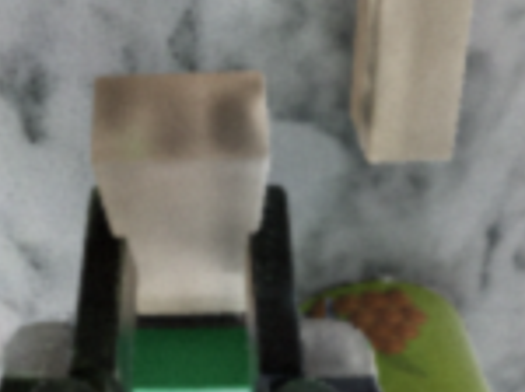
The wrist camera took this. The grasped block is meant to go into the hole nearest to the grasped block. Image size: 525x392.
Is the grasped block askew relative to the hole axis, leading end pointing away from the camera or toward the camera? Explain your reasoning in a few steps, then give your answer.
Leading end at (191, 283)
50 mm back along its center line: (184, 190)
If it were straight, that would be at (184, 203)
The difference has a component of 12.8 px away from the camera
At about 5.47 px/mm, that's 12.8 / 5.47 = 2.3 mm
Its tail end leans asin(2.3 / 50) = 3° that way, so its leading end points toward the camera
Final answer: Toward
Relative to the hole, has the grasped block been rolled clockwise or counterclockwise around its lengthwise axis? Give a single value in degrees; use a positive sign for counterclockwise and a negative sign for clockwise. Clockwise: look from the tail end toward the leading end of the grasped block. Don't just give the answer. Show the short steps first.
Across its leading end, its midline runs from (136, 285) to (246, 281)
Matched to the hole, that would run from (136, 284) to (246, 282)
So it's rolled about 1° counterclockwise
Final answer: 1
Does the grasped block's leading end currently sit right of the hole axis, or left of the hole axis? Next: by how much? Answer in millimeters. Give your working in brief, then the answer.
Leading end at (191, 283), hole at (181, 284)
Gap along the axis ≈ 0.9 mm
Pushed straight in, it lands at (191, 284)
Its miss has a component of 10.0 px right
Scale that way ≈ 4.36 px/mm
Offset = 10.0 / 4.36 = 2.3 mm
Final answer: Right, 2.3 mm
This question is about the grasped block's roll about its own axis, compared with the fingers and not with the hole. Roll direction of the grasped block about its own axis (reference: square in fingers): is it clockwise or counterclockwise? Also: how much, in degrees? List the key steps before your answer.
Across its leading end, its midline runs from (136, 285) to (246, 281)
Square in the fingers, that would run from (136, 283) to (246, 283)
So it's rolled about 1° counterclockwise
Final answer: Counterclockwise, 1 degree
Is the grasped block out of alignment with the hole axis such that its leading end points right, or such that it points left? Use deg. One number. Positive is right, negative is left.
0
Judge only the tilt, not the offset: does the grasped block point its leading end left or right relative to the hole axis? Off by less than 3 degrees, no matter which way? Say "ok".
ok
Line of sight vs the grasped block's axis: 18 degrees
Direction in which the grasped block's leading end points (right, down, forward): [0.00, 0.48, 0.88]
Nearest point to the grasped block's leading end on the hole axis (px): (181, 283)
